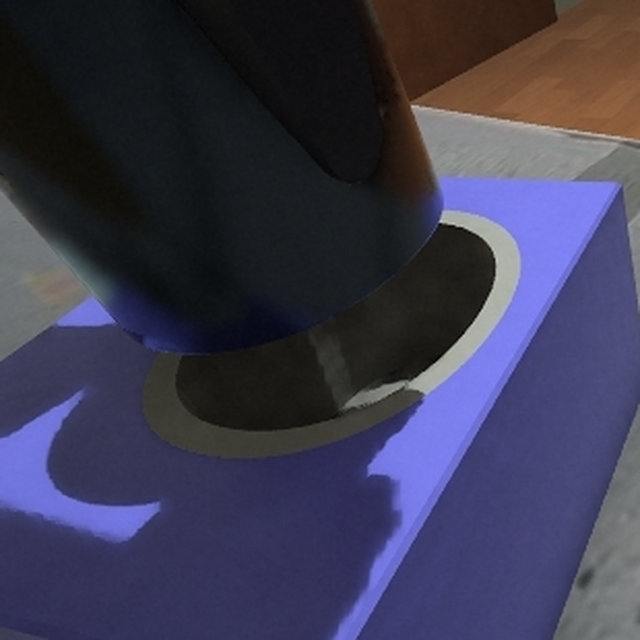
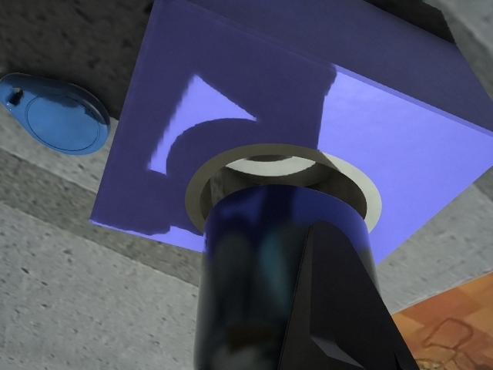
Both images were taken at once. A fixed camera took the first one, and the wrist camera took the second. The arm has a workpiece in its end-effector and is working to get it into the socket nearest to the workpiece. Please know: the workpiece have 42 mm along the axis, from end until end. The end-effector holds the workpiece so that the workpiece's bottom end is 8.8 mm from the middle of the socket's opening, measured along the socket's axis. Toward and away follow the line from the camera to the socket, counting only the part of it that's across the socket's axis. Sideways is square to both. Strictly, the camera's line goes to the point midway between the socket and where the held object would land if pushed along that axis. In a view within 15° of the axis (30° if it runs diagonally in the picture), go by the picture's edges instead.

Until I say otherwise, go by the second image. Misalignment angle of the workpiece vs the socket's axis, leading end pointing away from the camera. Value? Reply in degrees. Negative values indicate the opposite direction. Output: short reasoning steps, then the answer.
If it were straight, the workpiece would be seen about 52° from end-on
It's seen about 52° from end-on
Its back end leans 52 - 52 = 0°
=> 0

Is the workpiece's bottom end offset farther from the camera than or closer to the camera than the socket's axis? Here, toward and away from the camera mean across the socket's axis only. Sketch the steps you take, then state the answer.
The second image: leading end at [286, 235], socket at [283, 210]
The first image: leading end at [297, 245], socket at [347, 307]
Let g be the gap along the axis, d the offset away from the second image's camera, and s the offset to the right in the second image
s ≈ 0.3 mm
In the second image it looks 5.5 mm out along the axis: 0.76 g + 0.65 d = 5.5
In the first image it looks -1.6 mm across the axis (right is positive): 0.95 d + 0.31 s = -1.6
Solving: g = 8.8 mm, d = -1.8 mm
=> closer
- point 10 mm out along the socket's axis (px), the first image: [307, 234]
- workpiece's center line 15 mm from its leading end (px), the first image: [216, 107]
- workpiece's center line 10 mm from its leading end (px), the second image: [288, 272]
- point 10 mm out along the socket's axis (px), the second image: [285, 244]
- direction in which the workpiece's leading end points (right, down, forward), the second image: [0.01, -0.71, 0.71]
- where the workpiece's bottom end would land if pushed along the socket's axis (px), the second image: [284, 206]
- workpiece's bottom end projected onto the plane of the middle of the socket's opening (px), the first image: [333, 309]
